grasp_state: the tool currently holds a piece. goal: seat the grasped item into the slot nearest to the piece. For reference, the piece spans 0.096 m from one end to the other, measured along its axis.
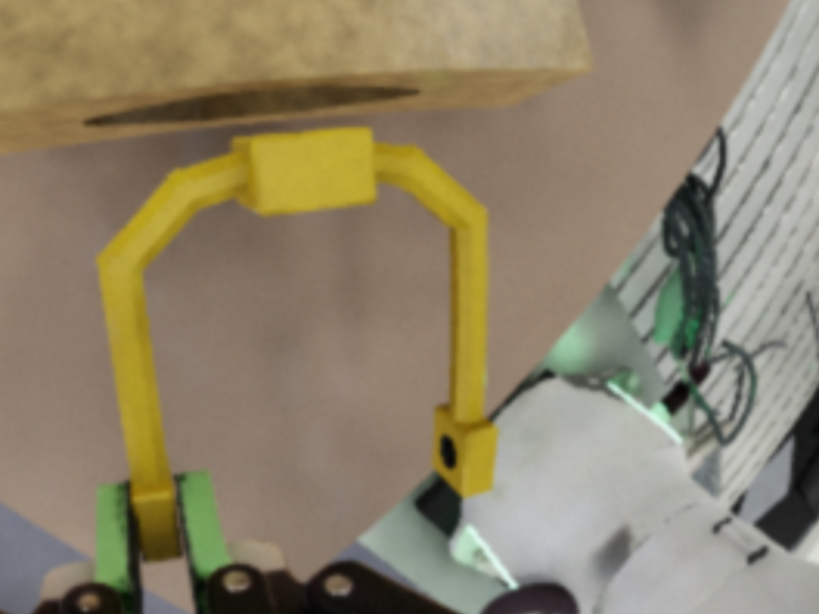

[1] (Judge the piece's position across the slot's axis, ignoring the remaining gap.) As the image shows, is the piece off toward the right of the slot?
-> Yes
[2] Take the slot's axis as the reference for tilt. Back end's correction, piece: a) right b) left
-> a
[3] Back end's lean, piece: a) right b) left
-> b
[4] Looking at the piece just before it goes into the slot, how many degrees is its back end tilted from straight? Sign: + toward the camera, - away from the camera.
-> -11°
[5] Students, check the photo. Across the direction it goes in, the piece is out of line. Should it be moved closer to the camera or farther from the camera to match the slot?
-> Farther
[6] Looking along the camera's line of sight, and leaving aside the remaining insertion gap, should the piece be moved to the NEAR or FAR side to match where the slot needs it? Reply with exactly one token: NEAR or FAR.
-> FAR
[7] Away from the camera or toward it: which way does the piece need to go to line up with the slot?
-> away
